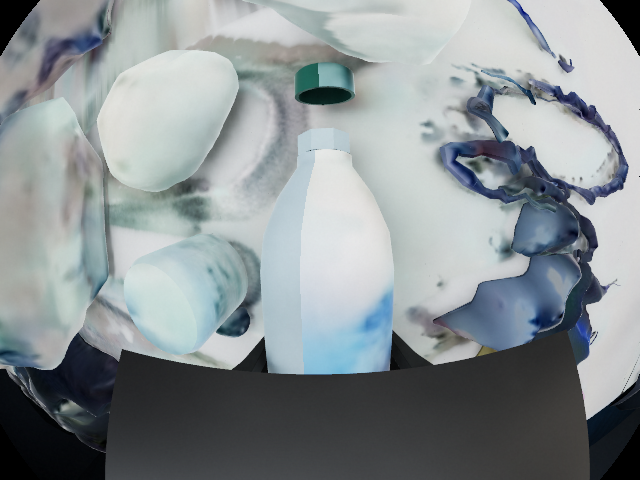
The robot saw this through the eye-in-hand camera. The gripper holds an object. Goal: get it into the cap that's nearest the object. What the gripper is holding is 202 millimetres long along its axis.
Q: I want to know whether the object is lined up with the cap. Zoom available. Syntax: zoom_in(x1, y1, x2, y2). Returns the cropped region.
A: zoom_in(140, 0, 470, 330)
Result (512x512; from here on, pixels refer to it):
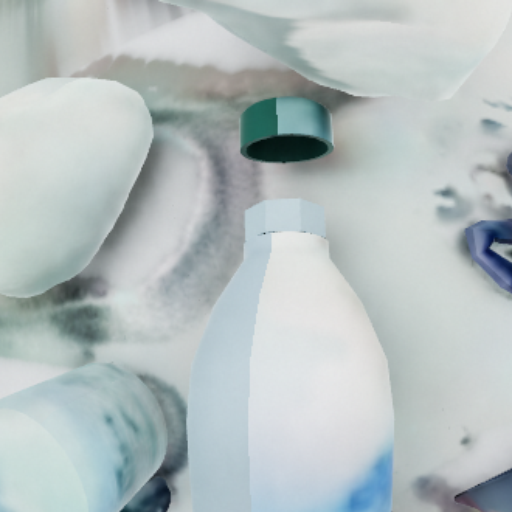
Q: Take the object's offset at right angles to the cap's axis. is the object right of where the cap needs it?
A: no
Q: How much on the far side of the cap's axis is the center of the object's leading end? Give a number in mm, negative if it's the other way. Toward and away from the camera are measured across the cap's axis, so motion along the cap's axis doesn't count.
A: -3
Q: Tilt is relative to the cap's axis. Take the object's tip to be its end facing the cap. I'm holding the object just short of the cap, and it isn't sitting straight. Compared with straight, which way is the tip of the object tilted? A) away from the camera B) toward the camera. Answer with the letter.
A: A
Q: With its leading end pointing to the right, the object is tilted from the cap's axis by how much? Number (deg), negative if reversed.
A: 1
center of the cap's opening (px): (287, 150)
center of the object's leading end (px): (285, 214)
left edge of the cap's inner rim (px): (245, 152)
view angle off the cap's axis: 71°
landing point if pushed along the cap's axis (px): (282, 147)
